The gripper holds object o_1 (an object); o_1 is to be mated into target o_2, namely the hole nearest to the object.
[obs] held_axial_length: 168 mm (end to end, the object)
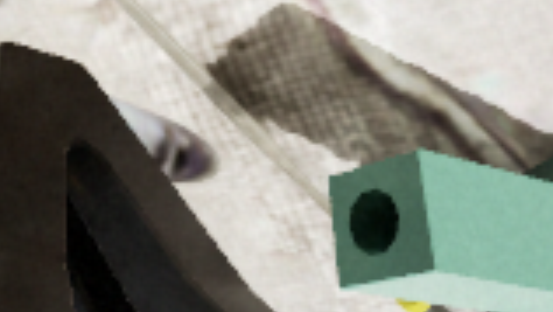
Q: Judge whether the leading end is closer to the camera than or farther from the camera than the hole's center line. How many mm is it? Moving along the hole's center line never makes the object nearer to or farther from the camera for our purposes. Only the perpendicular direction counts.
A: 0.3 mm farther
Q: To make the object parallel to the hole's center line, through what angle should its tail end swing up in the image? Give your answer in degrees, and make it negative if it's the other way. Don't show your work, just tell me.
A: -3
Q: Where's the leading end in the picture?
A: (211, 165)
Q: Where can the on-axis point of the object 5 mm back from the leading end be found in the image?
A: (187, 158)
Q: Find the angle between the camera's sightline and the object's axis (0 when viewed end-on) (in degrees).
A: 46
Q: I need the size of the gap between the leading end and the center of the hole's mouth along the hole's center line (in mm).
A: 34.8
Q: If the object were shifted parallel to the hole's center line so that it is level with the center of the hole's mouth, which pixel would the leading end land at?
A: (375, 200)
